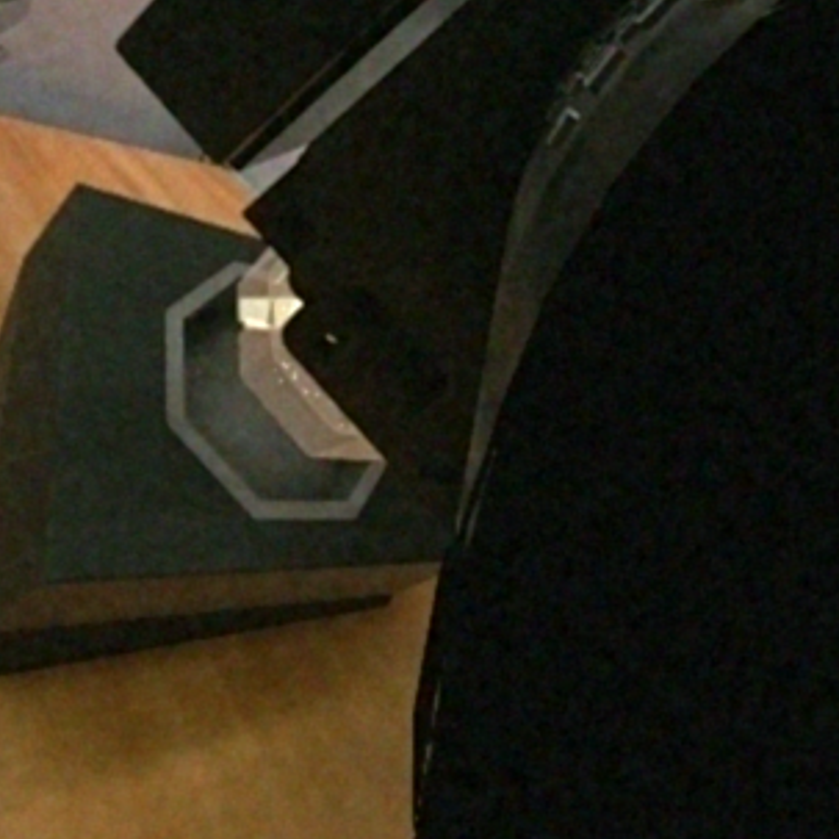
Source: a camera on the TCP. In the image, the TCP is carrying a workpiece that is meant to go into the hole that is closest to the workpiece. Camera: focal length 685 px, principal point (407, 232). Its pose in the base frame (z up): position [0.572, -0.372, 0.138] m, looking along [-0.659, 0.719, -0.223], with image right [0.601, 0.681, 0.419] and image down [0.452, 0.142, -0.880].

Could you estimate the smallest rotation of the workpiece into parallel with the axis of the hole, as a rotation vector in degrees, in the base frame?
[-3, -5, 1]

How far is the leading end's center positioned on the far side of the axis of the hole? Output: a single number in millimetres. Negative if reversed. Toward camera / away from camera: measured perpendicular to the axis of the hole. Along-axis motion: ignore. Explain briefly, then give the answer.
Leading end at (337, 347), hole at (291, 382)
Gap along the axis ≈ 17.6 mm
Pushed straight in, it lands at (301, 374)
Its miss has a component of 12.9 px to the far side
Scale that way ≈ 2.52 px/mm
Offset = 12.9 / 2.52 = 5.1 mm
Answer: 5.1

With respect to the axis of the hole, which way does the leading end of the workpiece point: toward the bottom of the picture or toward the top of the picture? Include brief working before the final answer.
Leading end at (337, 347)
10 mm back along its center line: (358, 333)
If it were straight, that would be at (359, 330)
The difference has a component of 1.9 px toward the bottom of the picture
At about 3.65 px/mm, that's 1.9 / 3.65 = 0.5 mm
Its back end leans asin(0.5 / 10) = 3° that way, so its leading end points toward the top of the picture
Answer: Up

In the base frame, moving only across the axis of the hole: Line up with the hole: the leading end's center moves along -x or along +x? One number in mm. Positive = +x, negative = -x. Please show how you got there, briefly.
Move toward the bottom of the picture ≈ 0.3 mm, along [0.77, 0.47, -0.44]
Move to the far side ≈ -5.1 mm, along [-0.41, 0.88, 0.23]
x: 0.3 × 0.77 + -5.1 × -0.41 = 2.3 mm
Answer: 2.3

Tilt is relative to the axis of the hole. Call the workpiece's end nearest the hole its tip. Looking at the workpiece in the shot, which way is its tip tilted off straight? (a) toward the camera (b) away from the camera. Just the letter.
b
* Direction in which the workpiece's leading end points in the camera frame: [-0.65, 0.48, 0.59]
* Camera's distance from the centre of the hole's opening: 20.6 cm
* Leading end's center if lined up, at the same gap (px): (327, 355)
